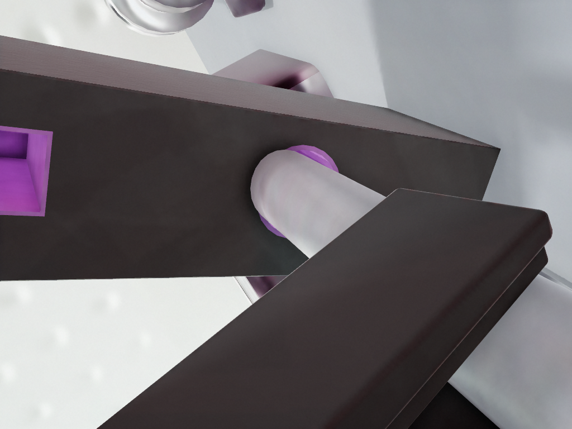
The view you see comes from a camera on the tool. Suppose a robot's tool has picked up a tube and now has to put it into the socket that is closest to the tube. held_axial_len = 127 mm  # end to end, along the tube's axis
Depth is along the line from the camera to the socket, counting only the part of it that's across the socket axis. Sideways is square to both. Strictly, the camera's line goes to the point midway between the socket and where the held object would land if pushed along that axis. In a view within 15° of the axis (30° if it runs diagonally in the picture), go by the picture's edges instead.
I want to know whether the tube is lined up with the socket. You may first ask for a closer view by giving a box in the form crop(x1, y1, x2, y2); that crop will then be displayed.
crop(160, 60, 420, 320)
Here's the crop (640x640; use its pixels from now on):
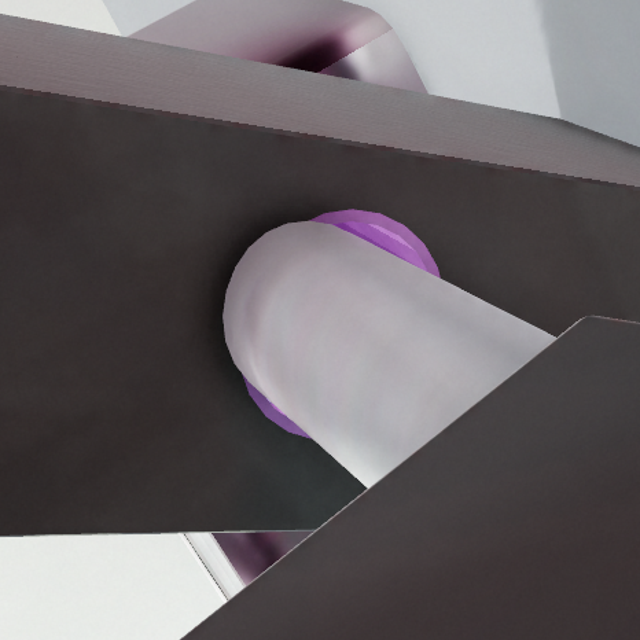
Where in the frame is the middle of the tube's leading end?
(305, 311)
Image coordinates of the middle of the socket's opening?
(346, 328)
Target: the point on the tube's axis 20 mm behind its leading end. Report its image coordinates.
(383, 364)
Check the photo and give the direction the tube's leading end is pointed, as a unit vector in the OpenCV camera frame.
[-0.37, -0.30, 0.88]
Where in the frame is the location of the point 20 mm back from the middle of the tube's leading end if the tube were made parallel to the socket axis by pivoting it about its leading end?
(402, 382)
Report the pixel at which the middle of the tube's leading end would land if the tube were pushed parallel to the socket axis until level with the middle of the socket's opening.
(293, 302)
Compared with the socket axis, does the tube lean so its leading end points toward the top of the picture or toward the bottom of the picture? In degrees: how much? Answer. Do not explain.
Down, 1°
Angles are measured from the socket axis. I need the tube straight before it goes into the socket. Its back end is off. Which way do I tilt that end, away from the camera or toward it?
Away from the camera.
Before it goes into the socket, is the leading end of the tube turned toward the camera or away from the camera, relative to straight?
away
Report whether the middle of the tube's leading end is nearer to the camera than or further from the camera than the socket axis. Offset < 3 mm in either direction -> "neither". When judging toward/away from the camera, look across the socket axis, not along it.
Nearer
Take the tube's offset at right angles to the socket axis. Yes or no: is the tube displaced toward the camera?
Yes
